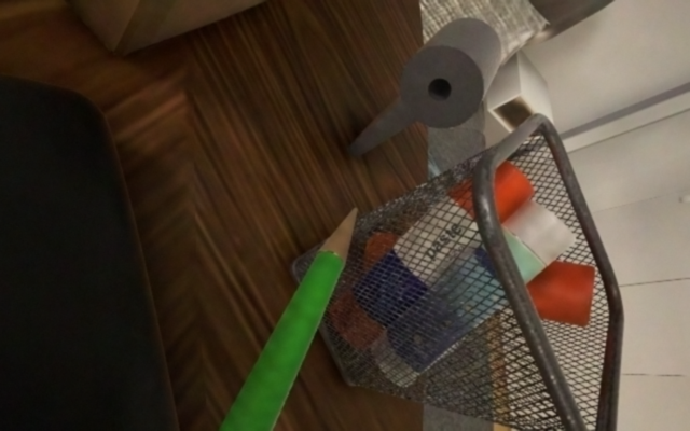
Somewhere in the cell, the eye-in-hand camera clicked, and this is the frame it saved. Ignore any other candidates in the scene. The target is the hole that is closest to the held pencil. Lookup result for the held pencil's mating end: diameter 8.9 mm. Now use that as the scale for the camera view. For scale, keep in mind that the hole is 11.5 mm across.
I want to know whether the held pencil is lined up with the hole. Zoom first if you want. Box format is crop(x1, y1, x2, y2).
crop(230, 30, 520, 320)
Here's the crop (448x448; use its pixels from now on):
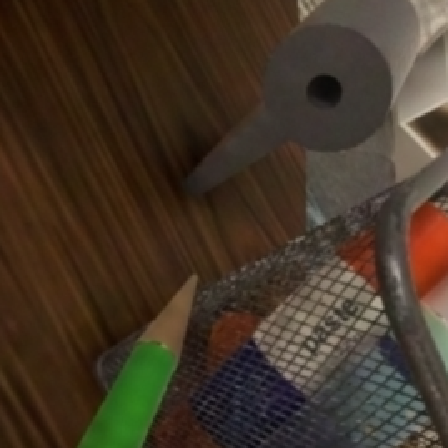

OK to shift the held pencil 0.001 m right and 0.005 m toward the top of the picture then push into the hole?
No. Swing the held pencil's rear end 8 degrees left, pivoting on its leading end. Then make that move, and guide it straight in.
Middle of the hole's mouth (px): (324, 92)
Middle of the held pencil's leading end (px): (195, 276)
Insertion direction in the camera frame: [0.44, -0.59, 0.67]
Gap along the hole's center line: 0.096 m
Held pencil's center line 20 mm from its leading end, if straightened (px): (150, 337)
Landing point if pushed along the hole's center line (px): (318, 105)
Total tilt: 8 degrees
